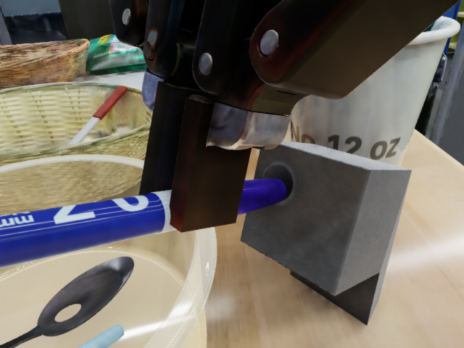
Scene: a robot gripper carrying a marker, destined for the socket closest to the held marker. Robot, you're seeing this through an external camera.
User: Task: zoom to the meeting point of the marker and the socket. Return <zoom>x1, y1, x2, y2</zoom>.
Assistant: <zoom>210, 110, 340, 240</zoom>
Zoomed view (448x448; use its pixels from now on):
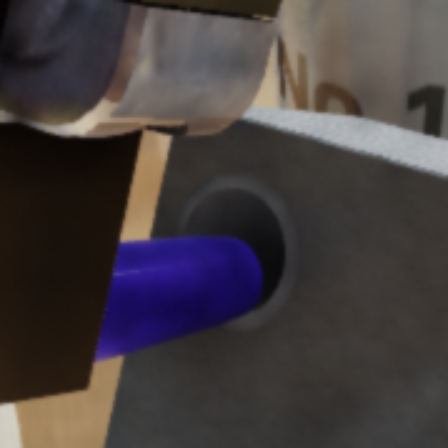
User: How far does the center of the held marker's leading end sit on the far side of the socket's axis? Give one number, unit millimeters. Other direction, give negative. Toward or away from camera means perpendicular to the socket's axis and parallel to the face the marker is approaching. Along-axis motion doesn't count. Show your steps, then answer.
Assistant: Leading end at (229, 277), socket at (231, 251)
Gap along the axis ≈ 7.1 mm
Pushed straight in, it lands at (266, 274)
Its miss has a component of 33.1 px towards the camera
Scale that way ≈ 6.7 px/mm
Offset = 33.1 / 6.7 = 4.9 mm
So: -4.9
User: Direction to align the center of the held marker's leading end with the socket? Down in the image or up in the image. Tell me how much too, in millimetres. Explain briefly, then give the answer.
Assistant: Leading end at (229, 277), socket at (231, 251)
Gap along the axis ≈ 7.1 mm
Pushed straight in, it lands at (266, 274)
Its miss has a component of 24.8 px down in the image
Scale that way ≈ 8.25 px/mm
Offset = 24.8 / 8.25 = 3.0 mm
So: up, 3.0 mm
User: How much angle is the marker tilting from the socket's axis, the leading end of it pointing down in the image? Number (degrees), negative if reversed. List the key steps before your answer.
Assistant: Leading end at (229, 277)
10 mm back along its center line: (172, 287)
If it were straight, that would be at (174, 281)
The difference has a component of 6.8 px down in the image
At about 9.13 px/mm, that's 6.8 / 9.13 = 0.7 mm
Its back end leans asin(0.7 / 10) = 4° that way, so its leading end points up in the image
So: -4
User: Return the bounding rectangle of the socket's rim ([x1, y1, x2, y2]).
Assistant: [182, 187, 285, 315]
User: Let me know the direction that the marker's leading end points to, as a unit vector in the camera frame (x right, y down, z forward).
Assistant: [0.72, -0.08, 0.69]
